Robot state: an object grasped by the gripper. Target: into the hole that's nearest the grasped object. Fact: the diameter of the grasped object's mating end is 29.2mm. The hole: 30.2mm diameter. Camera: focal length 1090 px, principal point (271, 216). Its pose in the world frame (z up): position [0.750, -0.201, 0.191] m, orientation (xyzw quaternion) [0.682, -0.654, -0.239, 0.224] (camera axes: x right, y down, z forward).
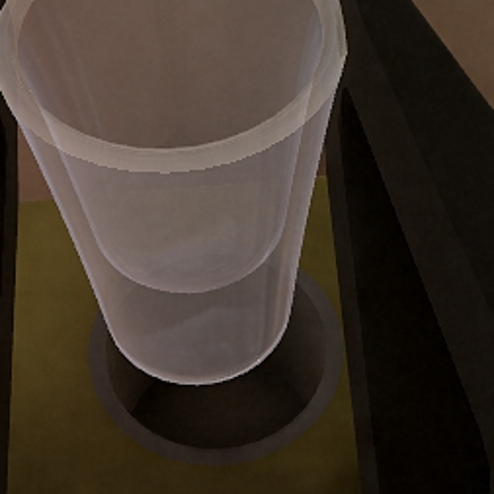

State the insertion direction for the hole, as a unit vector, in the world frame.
[-0.96, 0.00, -0.28]
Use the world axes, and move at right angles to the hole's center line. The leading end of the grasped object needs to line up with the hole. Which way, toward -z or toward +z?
+z
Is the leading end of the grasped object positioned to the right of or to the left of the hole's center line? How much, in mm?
2.0 mm left
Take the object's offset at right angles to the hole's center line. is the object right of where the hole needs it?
no
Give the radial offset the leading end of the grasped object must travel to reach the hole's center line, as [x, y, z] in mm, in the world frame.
[-0.6, -2.3, 2.1]
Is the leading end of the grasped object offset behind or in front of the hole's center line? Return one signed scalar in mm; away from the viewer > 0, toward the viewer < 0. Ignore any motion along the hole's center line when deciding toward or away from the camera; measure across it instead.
2.5
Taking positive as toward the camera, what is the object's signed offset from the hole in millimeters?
-2.5 mm
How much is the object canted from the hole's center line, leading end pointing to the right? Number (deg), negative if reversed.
1
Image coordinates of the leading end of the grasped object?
(199, 305)
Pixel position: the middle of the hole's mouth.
(216, 345)
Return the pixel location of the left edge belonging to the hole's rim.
(105, 352)
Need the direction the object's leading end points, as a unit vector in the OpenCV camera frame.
[0.00, 0.59, 0.81]
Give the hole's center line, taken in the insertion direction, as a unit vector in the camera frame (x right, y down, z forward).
[-0.02, 0.58, 0.81]
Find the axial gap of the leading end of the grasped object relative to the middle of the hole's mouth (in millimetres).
6.6
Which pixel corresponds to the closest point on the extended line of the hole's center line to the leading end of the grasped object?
(215, 321)
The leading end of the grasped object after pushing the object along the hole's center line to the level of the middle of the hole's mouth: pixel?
(200, 330)
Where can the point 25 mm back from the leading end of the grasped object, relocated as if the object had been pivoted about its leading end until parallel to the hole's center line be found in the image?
(191, 192)
